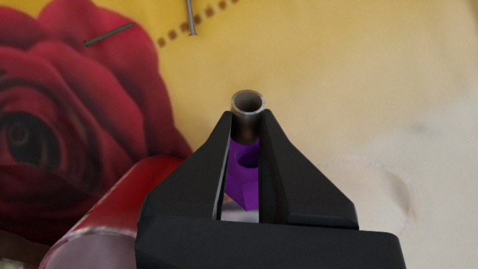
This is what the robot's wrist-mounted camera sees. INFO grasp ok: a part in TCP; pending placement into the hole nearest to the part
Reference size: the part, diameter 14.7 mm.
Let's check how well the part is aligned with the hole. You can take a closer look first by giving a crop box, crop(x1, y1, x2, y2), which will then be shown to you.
crop(200, 90, 300, 190)
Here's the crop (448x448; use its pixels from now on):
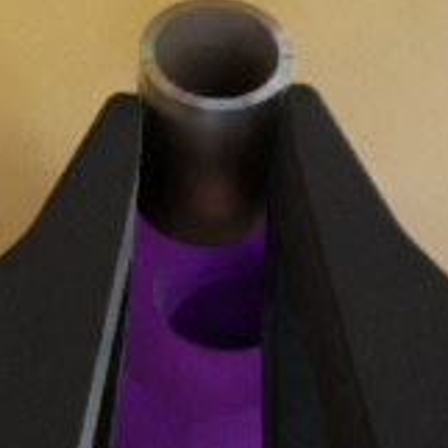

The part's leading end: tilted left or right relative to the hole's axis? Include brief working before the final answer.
Leading end at (204, 189)
10 mm back along its center line: (210, 123)
If it were straight, that would be at (194, 125)
The difference has a component of 15.4 px right
At about 10.2 px/mm, that's 15.4 / 10.2 = 1.5 mm
Its tail end leans asin(1.5 / 10) = 9° that way, so its leading end points left
So: left

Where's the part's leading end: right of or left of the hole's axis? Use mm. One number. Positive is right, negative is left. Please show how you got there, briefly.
Leading end at (204, 189), hole at (234, 283)
Gap along the axis ≈ 16.5 mm
Pushed straight in, it lands at (217, 285)
Its miss has a component of 16.7 px left
Scale that way ≈ 9.2 px/mm
Offset = 16.7 / 9.2 = 1.8 mm
So: -1.8
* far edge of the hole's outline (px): (225, 219)
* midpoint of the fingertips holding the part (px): (207, 136)
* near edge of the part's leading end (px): (211, 246)
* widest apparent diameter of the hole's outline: 162 px
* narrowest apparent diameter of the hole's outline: 131 px
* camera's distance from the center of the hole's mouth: 21.0 cm
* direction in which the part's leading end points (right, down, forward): [-0.05, 0.64, 0.77]
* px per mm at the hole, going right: 9.2
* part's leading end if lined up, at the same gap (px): (221, 187)
